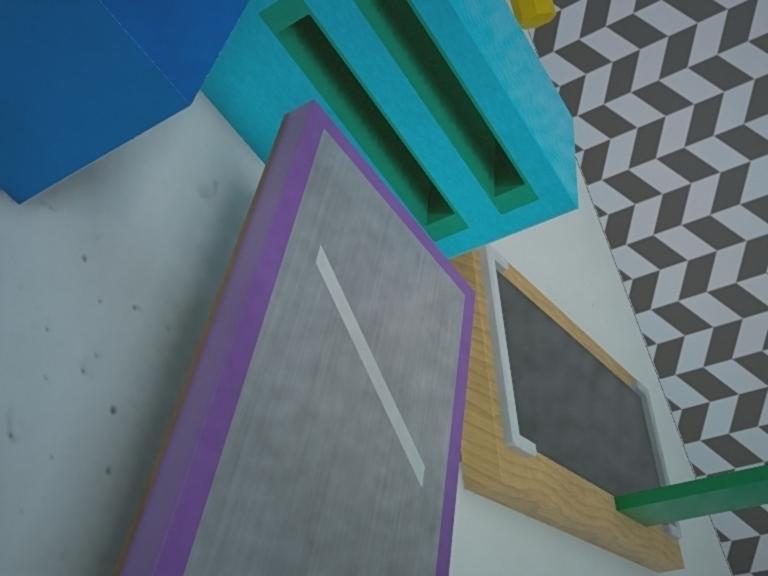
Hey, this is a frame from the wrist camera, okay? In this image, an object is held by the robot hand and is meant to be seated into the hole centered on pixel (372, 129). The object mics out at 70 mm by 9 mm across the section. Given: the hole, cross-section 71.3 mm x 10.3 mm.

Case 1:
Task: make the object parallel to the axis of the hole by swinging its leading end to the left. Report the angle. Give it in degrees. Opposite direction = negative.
0
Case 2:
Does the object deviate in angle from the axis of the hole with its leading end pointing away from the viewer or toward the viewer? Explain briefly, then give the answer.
If it were straight, the object would be seen about 40° from end-on
It's seen about 43° from end-on
Its tail end leans 43 - 40 = 3° away from the viewer, so its leading end points toward the viewer
=> Toward
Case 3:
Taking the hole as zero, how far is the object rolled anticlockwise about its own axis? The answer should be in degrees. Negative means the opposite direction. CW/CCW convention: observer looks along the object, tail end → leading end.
1
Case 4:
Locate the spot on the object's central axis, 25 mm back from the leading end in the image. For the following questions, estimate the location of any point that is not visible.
(372, 285)
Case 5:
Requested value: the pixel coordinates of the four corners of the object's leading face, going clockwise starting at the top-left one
(283, 114), (314, 97), (476, 292), (447, 302)
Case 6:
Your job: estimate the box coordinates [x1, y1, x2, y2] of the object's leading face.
[283, 97, 476, 302]
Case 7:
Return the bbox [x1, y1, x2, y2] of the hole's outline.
[277, 13, 455, 226]
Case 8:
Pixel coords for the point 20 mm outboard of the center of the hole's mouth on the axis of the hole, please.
(362, 174)
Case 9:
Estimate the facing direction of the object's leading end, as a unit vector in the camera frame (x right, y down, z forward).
[0.14, -0.73, 0.67]
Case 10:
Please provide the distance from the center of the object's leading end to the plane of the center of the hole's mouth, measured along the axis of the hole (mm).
32.3
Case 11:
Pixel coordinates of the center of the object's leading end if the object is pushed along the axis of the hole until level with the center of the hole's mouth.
(402, 136)
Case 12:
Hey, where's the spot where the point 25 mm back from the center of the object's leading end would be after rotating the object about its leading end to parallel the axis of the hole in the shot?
(374, 281)
